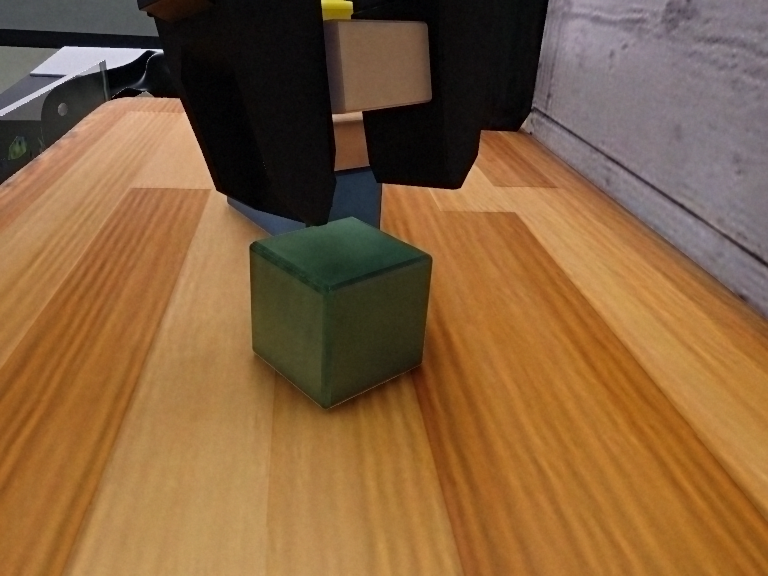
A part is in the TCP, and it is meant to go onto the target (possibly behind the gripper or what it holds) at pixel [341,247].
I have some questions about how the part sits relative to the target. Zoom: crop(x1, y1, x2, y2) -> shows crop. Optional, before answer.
crop(140, 0, 560, 420)
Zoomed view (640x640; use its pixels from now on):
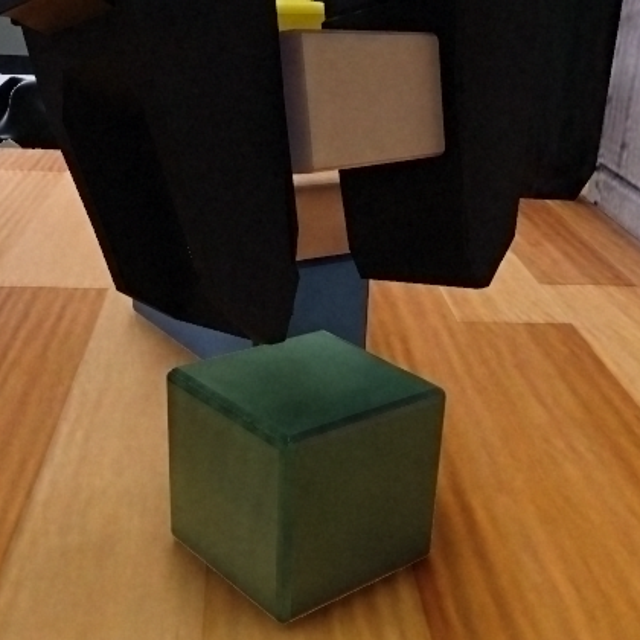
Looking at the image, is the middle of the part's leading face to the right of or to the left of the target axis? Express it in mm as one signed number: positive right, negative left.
-1
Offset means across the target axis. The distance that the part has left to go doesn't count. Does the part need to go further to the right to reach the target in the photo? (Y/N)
Y
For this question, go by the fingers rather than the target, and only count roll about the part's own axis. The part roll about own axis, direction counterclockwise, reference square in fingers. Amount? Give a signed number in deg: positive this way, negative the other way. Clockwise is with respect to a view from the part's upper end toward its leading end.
9
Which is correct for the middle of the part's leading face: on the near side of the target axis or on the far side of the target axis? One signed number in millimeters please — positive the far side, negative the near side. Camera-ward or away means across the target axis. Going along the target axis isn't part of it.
-3
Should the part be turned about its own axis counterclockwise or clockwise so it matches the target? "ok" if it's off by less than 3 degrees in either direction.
Clockwise
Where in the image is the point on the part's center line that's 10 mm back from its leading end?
(295, 83)
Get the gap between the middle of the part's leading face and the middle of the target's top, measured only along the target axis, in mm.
31 mm
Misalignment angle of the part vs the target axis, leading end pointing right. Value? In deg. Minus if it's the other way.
7
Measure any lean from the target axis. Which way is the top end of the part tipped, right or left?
It's tipped left.
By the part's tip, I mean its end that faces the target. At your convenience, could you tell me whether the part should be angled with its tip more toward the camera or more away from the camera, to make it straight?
Away
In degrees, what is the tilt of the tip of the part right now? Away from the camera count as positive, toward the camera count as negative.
-9°
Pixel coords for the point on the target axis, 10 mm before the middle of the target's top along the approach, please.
(309, 311)
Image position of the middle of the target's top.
(306, 377)
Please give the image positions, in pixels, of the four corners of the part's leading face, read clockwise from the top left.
(136, 180), (295, 161), (463, 153), (313, 174)
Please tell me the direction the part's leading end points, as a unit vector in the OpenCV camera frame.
[0.07, 0.95, 0.31]
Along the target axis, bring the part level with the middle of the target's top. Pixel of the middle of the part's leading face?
(297, 384)
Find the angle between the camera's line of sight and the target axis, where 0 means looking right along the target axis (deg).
66 degrees
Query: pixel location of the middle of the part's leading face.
(303, 166)
